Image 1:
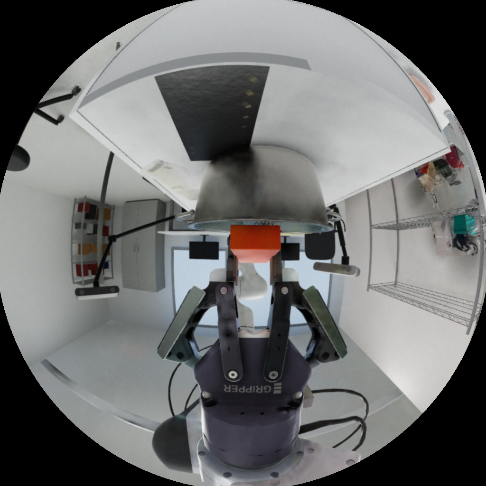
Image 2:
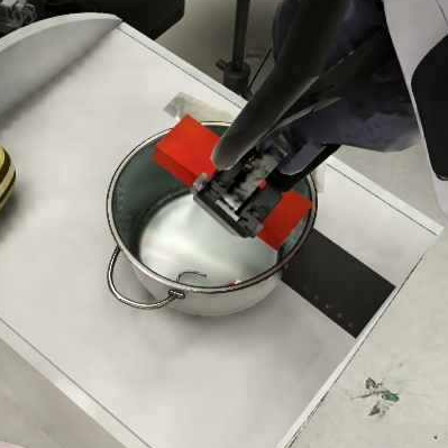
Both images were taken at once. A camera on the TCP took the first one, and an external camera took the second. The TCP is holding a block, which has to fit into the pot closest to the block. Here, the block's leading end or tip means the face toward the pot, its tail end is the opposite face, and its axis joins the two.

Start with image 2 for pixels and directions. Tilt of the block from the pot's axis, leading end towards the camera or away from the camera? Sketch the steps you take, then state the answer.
Leading end at [228, 187]
10 mm back along its center line: [232, 178]
If it were straight, that would be at [229, 176]
The difference has a component of 1.4 px towards the camera
At about 1.45 px/mm, that's 1.4 / 1.45 = 1.0 mm
Its tail end leans asin(1.0 / 10) = 6° that way, so its leading end points away from the camera
=> Away

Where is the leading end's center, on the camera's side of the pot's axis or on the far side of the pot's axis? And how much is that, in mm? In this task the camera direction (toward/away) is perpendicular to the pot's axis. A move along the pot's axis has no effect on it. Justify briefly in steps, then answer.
Image 2: leading end at [228, 187], pot at [211, 199]
Image 1: leading end at [254, 240], pot at [260, 229]
Let g be the gap along the axis, d the offset away from image 2's camera, and s the offset to the right in image 2
s ≈ 8.7 mm
In image 2 it looks 7.3 mm out along the axis: 0.6 g + 0.8 d - 0.02 s = 7.3
In image 1 it looks 9.7 mm out along the axis: 1.0 g + 0.04 d - 0.08 s = 9.7
Solving: g = 10.3 mm, d = 1.6 mm
=> Far side, 1.6 mm

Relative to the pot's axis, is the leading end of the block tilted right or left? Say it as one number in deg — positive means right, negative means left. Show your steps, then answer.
Leading end at [228, 187]
10 mm back along its center line: [232, 178]
If it were straight, that would be at [229, 176]
The difference has a component of 3.0 px right
At about 1.83 px/mm, that's 3.0 / 1.83 = 1.6 mm
Its tail end leans asin(1.6 / 10) = 9° that way, so its leading end points left
=> -9
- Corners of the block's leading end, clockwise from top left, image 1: [230, 224], [280, 225], [266, 249], [239, 249]
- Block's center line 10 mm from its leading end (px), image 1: [253, 252]
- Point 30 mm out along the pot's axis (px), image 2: [214, 166]
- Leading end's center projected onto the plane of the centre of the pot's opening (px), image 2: [227, 199]
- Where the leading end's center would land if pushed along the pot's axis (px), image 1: [254, 228]

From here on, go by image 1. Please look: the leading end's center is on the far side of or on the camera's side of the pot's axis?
Camera's side

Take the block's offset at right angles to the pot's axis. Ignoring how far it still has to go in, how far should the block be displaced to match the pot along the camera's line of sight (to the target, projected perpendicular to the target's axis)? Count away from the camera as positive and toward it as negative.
+7.0 mm
